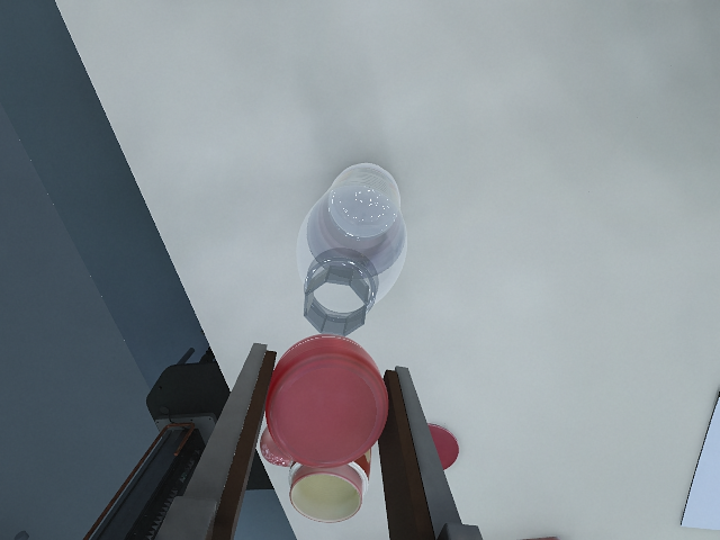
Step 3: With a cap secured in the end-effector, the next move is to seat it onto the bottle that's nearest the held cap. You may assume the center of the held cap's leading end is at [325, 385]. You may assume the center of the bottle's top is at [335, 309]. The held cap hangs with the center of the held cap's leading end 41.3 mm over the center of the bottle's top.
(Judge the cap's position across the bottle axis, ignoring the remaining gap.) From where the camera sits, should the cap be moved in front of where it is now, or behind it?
in front

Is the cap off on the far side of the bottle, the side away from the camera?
Yes

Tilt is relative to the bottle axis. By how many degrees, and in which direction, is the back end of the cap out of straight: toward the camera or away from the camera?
21°, toward the camera

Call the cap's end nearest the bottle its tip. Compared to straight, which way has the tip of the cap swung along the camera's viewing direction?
Away from the camera

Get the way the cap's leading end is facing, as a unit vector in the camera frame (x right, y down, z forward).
[-0.14, -0.08, 0.99]

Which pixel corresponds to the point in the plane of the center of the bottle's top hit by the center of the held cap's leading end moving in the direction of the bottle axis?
[342, 315]
